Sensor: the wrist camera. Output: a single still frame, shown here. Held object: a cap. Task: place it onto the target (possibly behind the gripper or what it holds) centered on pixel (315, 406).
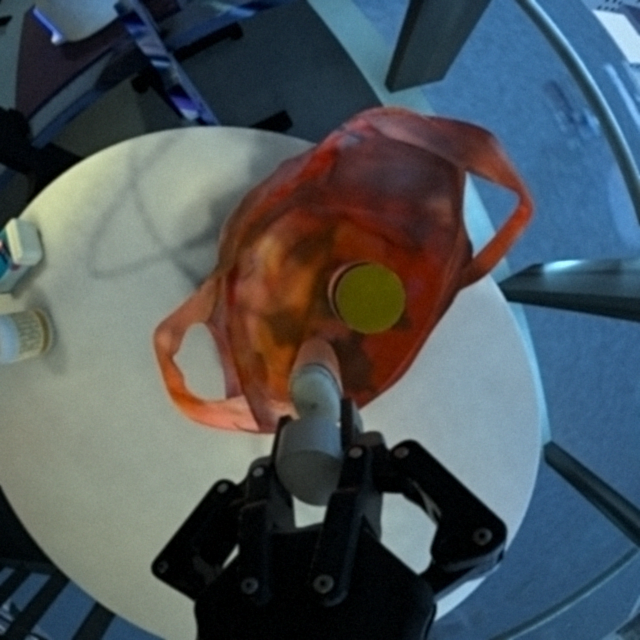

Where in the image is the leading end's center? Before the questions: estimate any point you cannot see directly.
[317, 449]

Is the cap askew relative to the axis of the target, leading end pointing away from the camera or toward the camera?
Toward

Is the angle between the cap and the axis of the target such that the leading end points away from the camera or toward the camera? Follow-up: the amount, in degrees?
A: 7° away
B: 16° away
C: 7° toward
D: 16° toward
D

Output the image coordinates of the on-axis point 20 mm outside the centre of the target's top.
[314, 421]

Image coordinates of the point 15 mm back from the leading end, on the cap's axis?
[316, 472]

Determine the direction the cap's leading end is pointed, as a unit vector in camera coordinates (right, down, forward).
[0.02, -0.40, 0.92]

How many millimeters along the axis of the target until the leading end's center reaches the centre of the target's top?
34.9 mm

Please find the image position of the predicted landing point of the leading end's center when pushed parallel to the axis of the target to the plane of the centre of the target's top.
[319, 419]

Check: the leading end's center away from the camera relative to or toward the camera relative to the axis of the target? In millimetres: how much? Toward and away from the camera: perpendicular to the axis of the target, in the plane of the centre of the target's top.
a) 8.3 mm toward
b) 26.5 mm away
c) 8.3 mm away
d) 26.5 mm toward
c

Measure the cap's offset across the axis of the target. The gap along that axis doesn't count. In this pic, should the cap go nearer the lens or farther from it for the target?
Nearer
